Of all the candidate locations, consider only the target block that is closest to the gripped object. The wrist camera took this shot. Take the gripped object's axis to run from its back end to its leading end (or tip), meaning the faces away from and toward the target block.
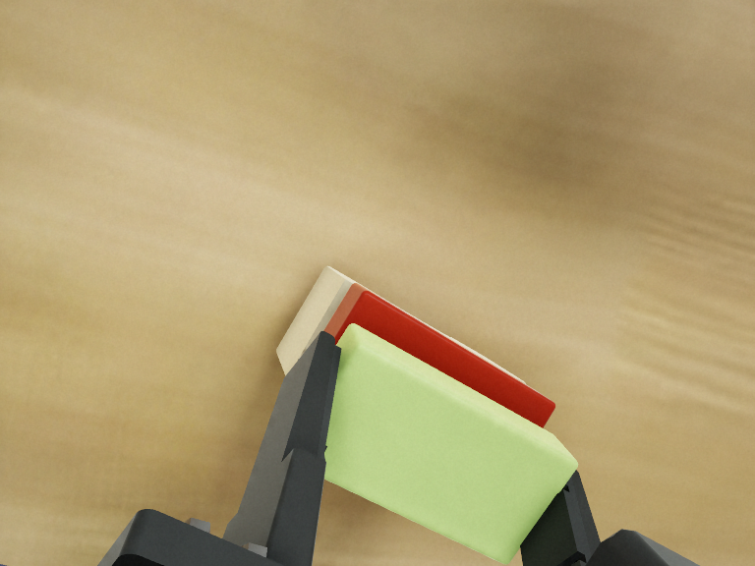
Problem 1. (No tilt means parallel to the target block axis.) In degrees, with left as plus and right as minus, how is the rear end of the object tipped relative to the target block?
+4°
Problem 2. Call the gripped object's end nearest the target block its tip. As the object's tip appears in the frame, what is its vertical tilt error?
Tip tilted up
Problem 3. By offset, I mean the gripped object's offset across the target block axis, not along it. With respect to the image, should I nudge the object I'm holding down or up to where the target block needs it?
up
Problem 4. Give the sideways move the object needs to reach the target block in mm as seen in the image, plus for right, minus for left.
+4.4 mm
